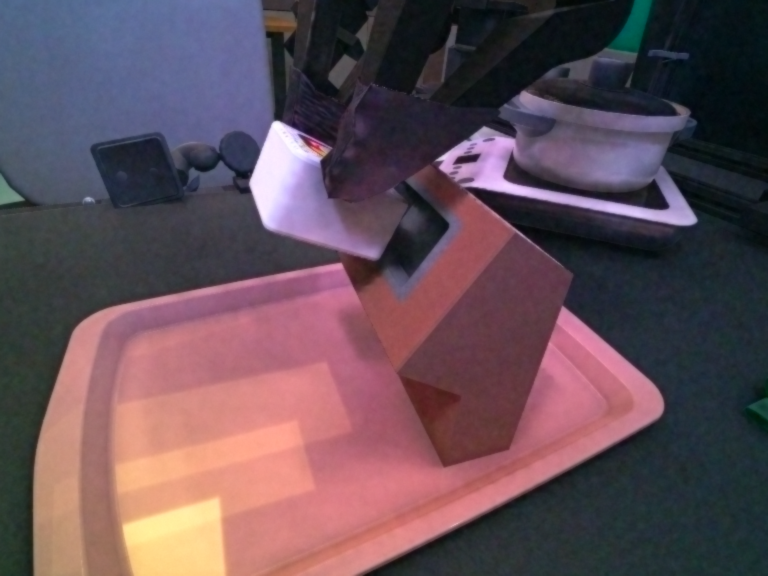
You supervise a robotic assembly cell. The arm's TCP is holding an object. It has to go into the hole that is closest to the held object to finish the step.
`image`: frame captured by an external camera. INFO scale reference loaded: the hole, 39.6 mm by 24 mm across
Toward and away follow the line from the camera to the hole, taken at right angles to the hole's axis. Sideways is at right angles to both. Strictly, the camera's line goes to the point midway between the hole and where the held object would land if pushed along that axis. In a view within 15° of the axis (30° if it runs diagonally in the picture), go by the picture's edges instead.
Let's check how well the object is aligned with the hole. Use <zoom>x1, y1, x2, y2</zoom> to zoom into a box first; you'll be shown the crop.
<zoom>180, 80, 480, 380</zoom>
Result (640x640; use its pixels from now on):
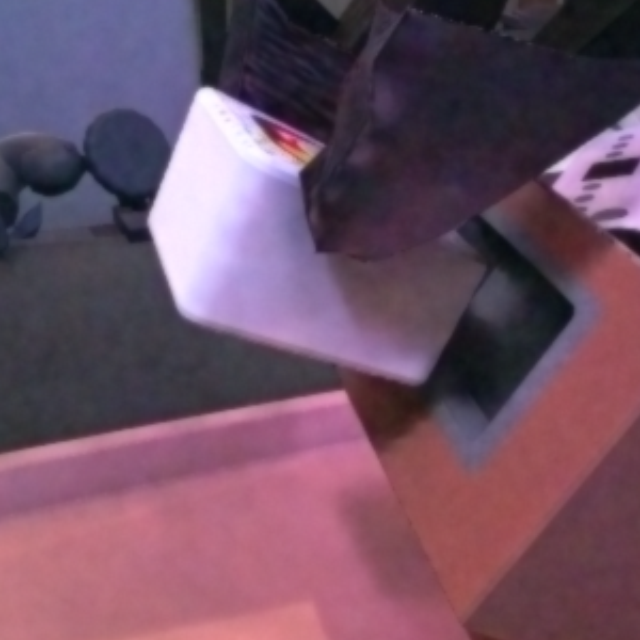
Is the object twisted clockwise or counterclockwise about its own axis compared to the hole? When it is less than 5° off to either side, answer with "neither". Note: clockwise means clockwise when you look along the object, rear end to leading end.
neither
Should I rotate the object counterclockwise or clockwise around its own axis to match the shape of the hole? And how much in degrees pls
2.0° clockwise
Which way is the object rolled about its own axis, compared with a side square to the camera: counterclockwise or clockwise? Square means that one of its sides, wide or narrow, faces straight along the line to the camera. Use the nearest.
clockwise
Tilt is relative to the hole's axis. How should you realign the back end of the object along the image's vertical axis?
Tilt it up
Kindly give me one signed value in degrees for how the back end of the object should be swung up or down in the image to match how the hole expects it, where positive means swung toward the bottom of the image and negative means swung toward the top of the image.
-8.4°
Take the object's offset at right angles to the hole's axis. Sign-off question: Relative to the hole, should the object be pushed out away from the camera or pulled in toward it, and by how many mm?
In toward the camera, 10 mm
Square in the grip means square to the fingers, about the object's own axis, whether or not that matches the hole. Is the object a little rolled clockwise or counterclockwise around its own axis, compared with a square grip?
clockwise
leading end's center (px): [418, 281]
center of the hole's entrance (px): [472, 316]
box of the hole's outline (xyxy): [391, 206, 578, 446]
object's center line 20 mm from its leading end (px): [305, 236]
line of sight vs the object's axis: 62.4°
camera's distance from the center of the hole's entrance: 14.4 cm
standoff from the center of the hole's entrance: 6 mm
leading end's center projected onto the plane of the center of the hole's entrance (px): [446, 298]
